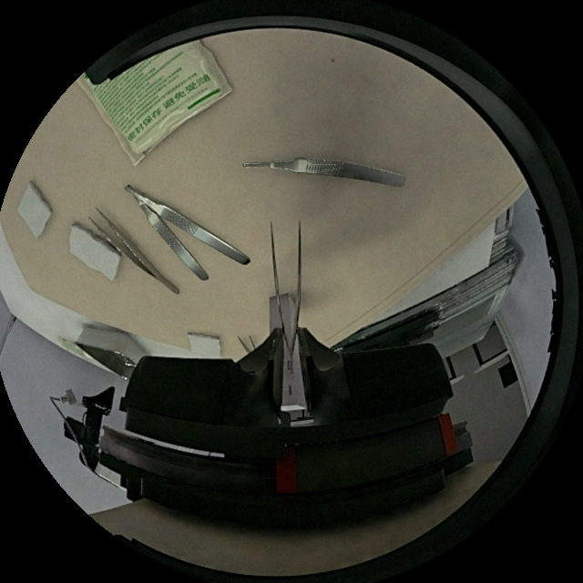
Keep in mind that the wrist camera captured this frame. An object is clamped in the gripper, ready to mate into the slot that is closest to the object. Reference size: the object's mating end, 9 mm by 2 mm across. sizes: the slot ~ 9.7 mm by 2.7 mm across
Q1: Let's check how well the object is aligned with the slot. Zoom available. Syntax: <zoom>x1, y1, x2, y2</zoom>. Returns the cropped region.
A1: <zoom>240, 320, 340, 420</zoom>
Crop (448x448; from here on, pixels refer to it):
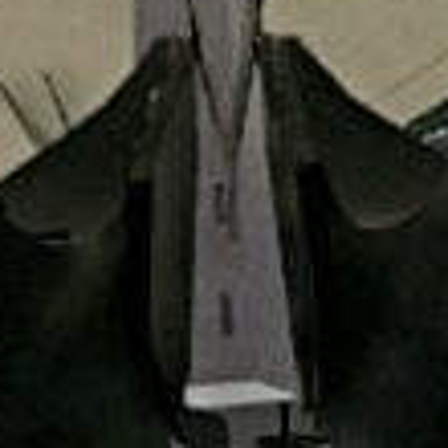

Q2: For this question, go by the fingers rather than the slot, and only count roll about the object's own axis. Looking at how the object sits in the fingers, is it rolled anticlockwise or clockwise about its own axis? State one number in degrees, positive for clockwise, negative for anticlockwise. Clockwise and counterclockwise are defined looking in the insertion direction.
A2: -2

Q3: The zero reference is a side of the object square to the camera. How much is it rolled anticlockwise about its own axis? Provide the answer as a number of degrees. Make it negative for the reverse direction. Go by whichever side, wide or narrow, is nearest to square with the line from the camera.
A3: 2

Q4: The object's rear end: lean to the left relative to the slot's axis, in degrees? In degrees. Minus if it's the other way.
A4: -15

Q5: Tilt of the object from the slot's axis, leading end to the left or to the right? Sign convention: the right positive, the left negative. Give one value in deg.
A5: -15

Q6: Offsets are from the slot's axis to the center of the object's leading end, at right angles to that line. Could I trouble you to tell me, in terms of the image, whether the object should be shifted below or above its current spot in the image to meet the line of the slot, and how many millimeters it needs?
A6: Above, 6.6 mm

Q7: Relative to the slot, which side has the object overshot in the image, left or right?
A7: Right

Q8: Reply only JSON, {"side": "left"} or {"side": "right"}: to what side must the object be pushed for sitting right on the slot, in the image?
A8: {"side": "left"}

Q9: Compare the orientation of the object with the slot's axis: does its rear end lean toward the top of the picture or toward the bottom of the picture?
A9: up

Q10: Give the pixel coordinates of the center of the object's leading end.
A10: [233, 231]

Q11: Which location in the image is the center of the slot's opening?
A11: [219, 204]

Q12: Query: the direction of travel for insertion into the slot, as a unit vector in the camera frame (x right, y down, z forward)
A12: [0.28, 0.59, 0.76]

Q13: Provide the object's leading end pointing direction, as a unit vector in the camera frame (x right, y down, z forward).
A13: [0.02, 0.75, 0.67]

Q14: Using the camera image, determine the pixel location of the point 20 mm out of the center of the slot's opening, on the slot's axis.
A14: [188, 174]

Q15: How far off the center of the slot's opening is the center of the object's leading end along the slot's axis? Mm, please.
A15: 1.4 mm

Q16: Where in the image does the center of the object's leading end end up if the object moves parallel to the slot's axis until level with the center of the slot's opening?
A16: [235, 233]
